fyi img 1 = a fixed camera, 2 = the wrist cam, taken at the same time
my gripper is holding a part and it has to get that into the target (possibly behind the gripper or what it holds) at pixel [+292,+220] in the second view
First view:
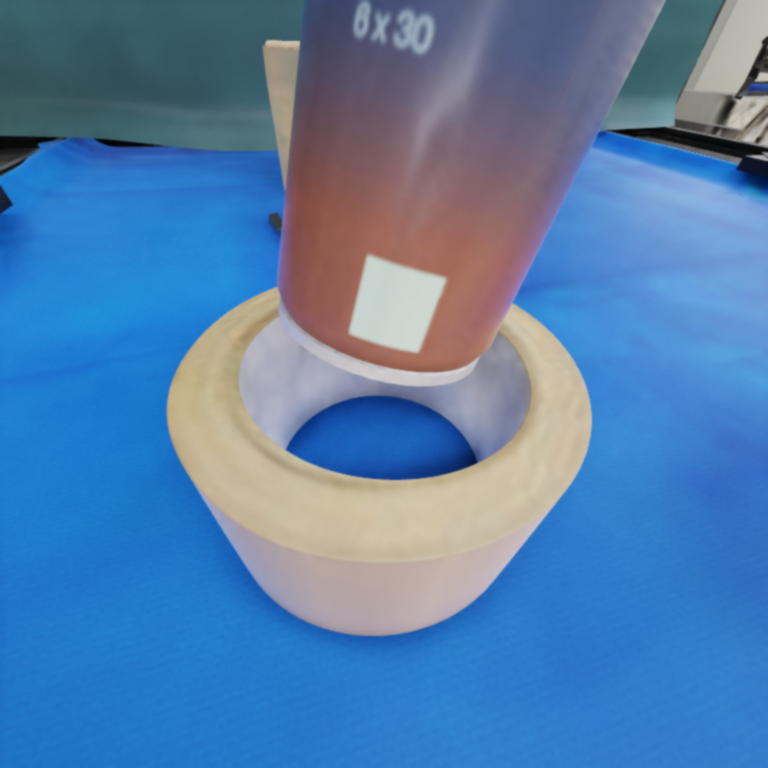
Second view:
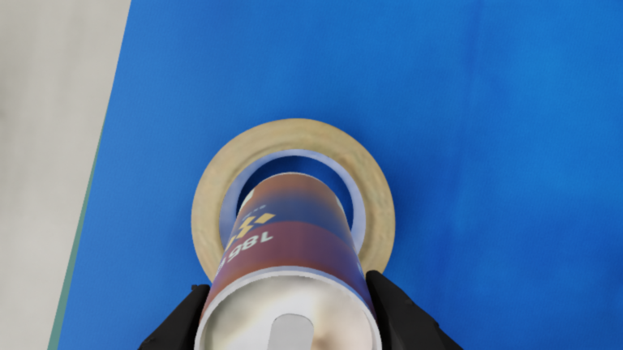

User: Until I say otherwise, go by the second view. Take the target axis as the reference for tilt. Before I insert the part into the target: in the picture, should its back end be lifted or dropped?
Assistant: Lifted
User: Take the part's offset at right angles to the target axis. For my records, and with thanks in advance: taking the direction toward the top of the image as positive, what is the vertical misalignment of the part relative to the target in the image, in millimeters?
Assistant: +1 mm
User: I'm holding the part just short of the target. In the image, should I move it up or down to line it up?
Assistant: down
